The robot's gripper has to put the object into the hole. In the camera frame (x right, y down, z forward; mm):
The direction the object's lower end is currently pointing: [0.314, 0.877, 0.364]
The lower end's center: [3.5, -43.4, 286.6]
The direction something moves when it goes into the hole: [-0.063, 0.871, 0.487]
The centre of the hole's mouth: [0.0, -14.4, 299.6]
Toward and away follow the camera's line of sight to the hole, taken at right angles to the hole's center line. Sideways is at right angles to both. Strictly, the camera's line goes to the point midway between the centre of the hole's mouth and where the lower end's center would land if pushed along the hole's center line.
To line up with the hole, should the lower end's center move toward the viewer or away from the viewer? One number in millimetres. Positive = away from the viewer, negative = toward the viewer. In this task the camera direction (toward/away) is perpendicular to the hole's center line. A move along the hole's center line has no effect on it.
-2.9
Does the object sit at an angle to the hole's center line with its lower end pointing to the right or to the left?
Right
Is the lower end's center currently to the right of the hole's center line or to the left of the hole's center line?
Right
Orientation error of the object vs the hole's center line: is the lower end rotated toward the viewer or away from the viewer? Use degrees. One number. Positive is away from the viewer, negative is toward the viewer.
-6
